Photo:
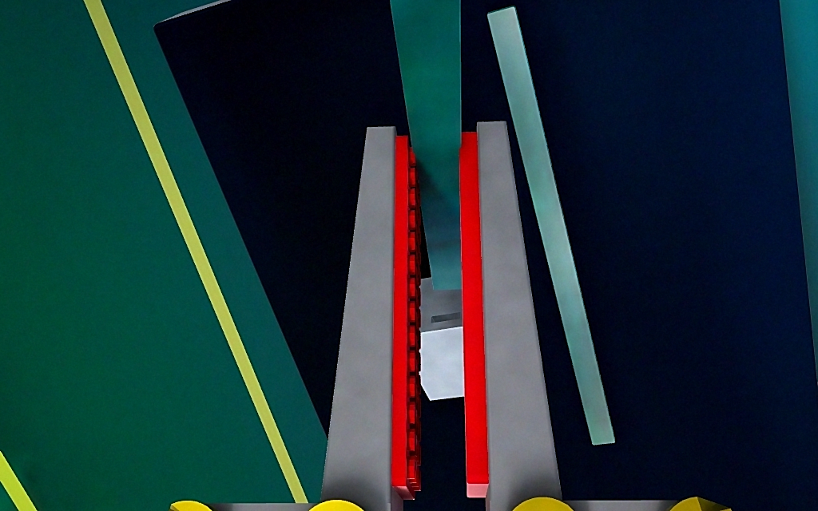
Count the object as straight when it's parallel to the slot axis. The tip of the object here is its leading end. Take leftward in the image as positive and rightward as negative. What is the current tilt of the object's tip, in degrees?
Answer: 4°
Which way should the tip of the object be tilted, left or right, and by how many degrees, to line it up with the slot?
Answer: Right, 4 degrees
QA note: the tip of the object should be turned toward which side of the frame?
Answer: Right
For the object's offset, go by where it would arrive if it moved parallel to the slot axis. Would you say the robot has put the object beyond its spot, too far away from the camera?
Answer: No
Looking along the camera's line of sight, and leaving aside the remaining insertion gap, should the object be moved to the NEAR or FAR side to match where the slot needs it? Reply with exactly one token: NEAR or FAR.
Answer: FAR
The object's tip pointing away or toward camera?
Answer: away
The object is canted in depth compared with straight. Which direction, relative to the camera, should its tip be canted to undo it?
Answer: Toward the camera
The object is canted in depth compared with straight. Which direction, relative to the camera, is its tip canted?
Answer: Away from the camera
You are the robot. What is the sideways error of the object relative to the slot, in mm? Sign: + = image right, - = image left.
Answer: +4.2 mm
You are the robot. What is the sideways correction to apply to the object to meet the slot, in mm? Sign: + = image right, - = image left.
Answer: -4.2 mm
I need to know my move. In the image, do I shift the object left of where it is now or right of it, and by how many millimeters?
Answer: Left of it, 4.2 mm
